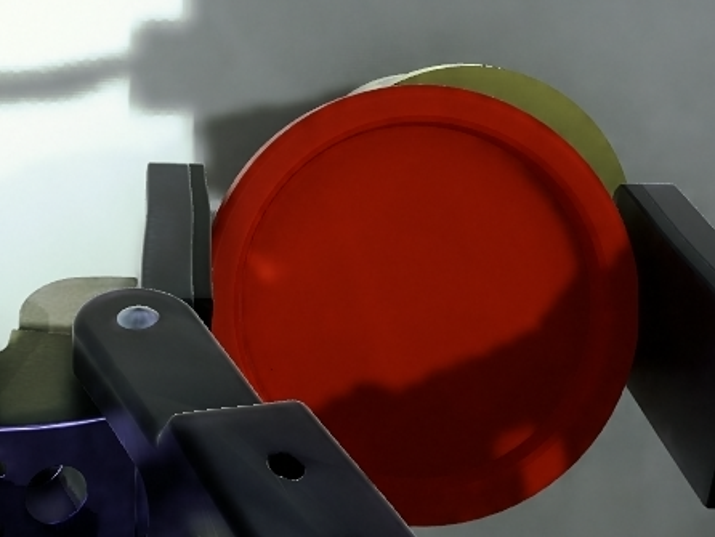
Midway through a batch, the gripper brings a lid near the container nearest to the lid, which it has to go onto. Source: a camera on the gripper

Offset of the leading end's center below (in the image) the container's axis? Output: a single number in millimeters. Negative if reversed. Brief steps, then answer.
Leading end at [410, 297], container at [467, 229]
Gap along the axis ≈ 25.8 mm
Pushed straight on, it lands at [380, 255]
Its miss has a component of 26.0 px toward the bottom of the picture
Scale that way ≈ 7.12 px/mm
Offset = 26.0 / 7.12 = 3.7 mm
So: +3.7
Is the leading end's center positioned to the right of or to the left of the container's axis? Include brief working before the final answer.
Leading end at [410, 297], container at [467, 229]
Gap along the axis ≈ 25.8 mm
Pushed straight on, it lands at [380, 255]
Its miss has a component of 87.3 px to the left
Scale that way ≈ 7.21 px/mm
Offset = 87.3 / 7.21 = 12.1 mm
So: Left
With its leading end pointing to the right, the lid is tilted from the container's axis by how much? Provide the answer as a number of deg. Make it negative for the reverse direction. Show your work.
Leading end at [410, 297]
10 mm back along its center line: [428, 308]
If it were straight, that would be at [424, 317]
The difference has a component of 3.4 px to the right
At about 8.94 px/mm, that's 3.4 / 8.94 = 0.4 mm
Its tail end leans asin(0.4 / 10) = 2° that way, so its leading end points to the left
So: -2
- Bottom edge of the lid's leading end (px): [412, 511]
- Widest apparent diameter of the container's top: 333 px
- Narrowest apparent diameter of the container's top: 321 px
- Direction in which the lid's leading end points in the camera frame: [-0.03, 0.04, 1.00]
